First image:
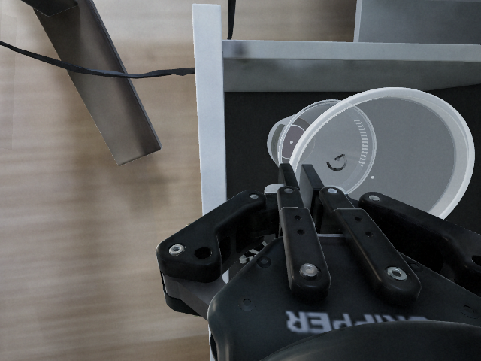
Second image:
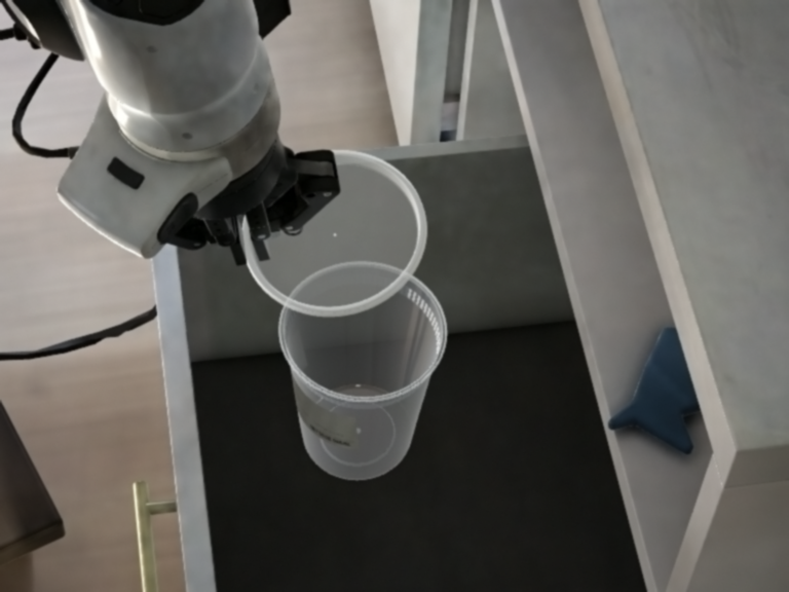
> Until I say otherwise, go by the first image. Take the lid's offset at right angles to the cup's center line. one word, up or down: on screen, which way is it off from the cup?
down
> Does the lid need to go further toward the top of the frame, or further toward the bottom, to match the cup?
Further toward the top
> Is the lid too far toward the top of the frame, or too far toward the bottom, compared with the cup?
Too far toward the bottom
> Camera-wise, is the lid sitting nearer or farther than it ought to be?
nearer
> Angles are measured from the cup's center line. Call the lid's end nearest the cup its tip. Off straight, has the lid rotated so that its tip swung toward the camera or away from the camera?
Away from the camera
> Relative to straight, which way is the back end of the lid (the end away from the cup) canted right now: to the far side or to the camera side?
Camera side
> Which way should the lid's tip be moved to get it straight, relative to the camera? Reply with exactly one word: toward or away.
toward
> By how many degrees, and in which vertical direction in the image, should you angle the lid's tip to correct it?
12° down
